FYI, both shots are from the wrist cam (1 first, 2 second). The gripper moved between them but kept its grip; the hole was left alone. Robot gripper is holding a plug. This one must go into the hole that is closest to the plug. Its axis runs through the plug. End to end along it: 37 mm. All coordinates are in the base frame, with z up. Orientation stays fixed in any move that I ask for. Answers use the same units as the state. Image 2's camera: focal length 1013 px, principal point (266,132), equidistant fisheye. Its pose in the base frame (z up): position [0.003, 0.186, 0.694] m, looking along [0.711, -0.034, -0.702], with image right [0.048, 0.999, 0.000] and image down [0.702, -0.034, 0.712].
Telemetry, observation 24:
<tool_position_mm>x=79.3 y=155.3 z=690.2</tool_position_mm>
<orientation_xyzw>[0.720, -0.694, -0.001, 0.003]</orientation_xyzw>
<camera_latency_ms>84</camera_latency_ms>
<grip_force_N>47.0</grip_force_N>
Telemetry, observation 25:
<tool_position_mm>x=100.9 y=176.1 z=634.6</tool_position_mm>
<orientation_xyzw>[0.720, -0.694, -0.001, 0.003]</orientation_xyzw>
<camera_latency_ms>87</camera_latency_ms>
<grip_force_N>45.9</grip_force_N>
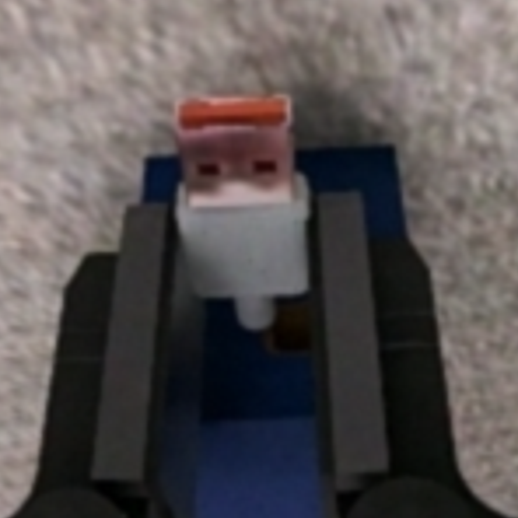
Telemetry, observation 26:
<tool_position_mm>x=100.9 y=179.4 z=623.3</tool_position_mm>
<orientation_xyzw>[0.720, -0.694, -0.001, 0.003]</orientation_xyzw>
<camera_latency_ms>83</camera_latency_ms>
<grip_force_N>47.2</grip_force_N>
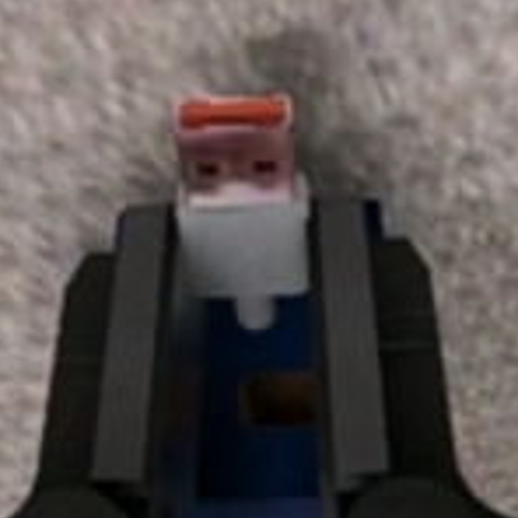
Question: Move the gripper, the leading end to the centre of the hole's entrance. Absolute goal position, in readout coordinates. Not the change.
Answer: x=107.5 y=185.3 z=632.4

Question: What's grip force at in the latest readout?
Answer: 47.2 N
